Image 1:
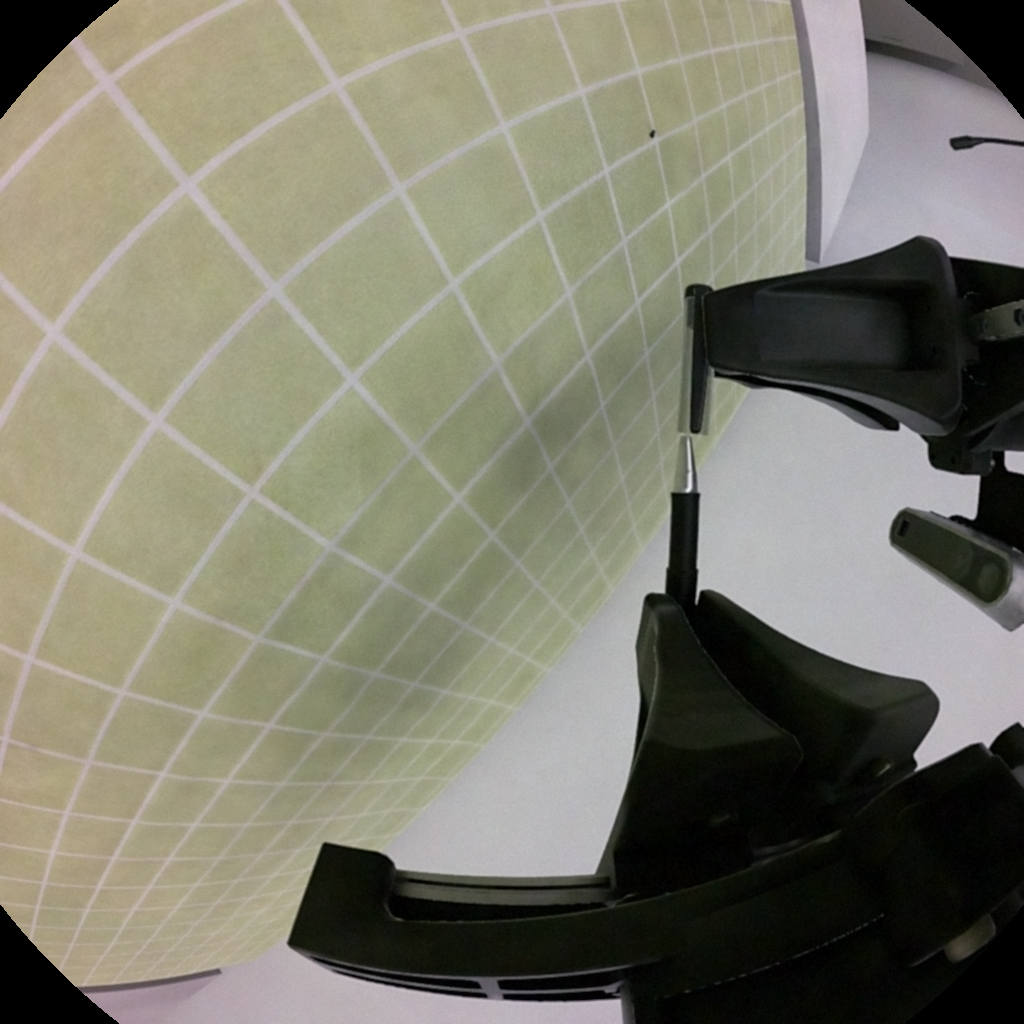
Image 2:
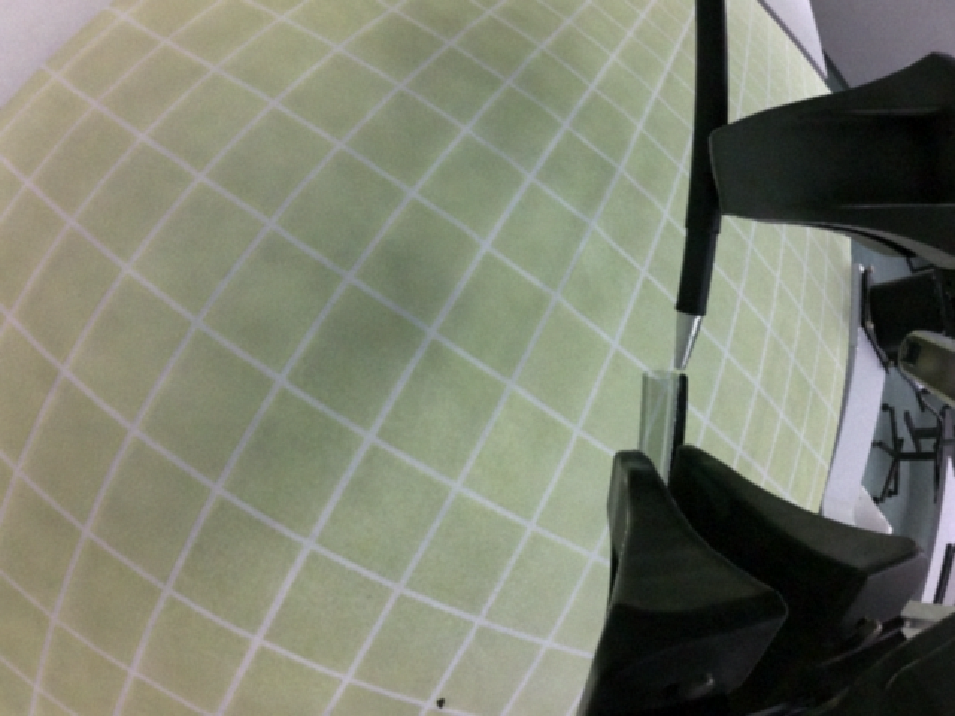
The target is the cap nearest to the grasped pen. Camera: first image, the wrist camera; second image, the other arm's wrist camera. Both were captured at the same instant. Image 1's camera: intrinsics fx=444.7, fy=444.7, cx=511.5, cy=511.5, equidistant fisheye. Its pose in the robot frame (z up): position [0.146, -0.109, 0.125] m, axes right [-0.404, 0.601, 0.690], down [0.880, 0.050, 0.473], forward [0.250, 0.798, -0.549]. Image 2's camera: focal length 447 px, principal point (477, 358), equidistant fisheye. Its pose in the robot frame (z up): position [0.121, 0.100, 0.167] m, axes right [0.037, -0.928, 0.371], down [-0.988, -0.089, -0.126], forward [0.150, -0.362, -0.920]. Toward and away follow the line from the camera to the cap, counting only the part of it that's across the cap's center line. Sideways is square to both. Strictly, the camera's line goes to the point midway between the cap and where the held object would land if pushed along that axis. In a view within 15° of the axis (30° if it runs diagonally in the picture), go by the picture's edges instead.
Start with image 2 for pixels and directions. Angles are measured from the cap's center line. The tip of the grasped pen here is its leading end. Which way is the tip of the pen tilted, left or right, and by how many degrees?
Left, 8 degrees
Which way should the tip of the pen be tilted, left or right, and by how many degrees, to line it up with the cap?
Right, 8 degrees
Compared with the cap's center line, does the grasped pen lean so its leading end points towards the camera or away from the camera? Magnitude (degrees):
2° away
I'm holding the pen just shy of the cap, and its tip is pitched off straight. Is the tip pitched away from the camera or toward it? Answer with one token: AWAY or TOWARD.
AWAY
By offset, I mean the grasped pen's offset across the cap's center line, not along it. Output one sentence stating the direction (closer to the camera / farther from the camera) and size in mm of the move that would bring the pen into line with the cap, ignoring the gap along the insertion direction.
Move it 5 mm closer to the camera.
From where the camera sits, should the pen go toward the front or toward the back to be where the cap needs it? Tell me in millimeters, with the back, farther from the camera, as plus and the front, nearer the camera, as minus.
-5 mm
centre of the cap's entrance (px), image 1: (692, 433)
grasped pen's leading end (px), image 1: (685, 436)
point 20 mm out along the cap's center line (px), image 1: (685, 501)
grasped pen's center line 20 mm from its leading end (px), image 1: (685, 509)
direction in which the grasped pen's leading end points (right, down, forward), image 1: [0.00, -1.00, -0.09]
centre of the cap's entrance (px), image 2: (660, 374)
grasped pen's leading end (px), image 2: (679, 368)
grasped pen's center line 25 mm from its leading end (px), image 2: (696, 275)
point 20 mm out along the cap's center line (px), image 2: (663, 296)
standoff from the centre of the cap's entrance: 0.001 m
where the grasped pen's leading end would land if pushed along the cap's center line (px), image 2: (679, 371)
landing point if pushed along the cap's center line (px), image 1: (685, 433)
